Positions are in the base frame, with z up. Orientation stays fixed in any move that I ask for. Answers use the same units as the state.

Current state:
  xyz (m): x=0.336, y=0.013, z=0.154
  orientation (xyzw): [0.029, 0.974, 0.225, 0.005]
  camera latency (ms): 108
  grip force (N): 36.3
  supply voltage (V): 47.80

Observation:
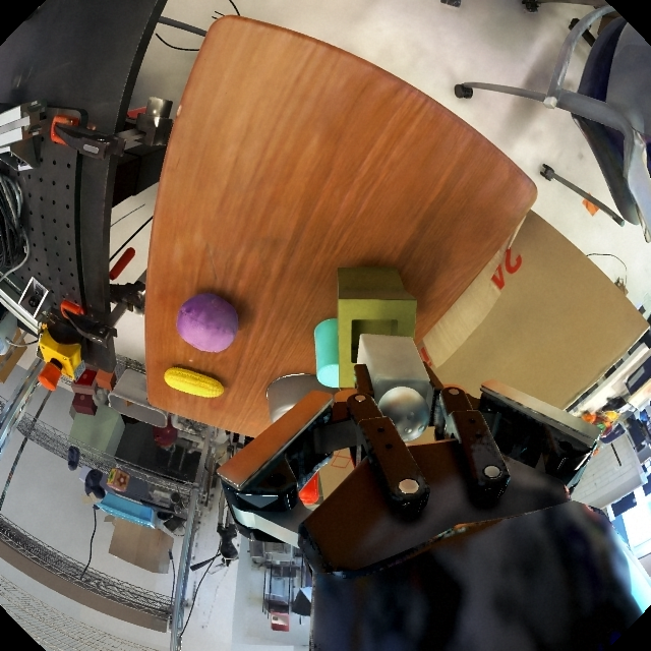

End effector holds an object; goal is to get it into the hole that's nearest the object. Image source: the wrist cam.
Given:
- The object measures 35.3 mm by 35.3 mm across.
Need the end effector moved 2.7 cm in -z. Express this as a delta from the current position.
x=0.000, y=0.000, z=-0.027
